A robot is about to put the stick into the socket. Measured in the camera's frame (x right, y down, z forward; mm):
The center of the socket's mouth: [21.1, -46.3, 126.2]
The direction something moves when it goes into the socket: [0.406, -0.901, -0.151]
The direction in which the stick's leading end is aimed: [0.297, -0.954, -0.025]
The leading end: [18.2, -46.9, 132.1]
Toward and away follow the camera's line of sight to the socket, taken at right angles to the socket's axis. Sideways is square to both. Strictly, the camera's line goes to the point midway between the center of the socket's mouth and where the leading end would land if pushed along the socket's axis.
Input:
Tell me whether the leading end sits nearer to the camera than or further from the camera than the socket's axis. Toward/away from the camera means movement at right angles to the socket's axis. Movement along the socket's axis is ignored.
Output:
further
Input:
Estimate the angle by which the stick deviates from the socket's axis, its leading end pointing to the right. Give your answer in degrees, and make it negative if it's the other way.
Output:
-6.9
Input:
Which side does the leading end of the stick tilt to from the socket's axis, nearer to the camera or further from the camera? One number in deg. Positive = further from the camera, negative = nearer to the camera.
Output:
7.3
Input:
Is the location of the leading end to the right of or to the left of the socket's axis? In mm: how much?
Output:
3 mm left
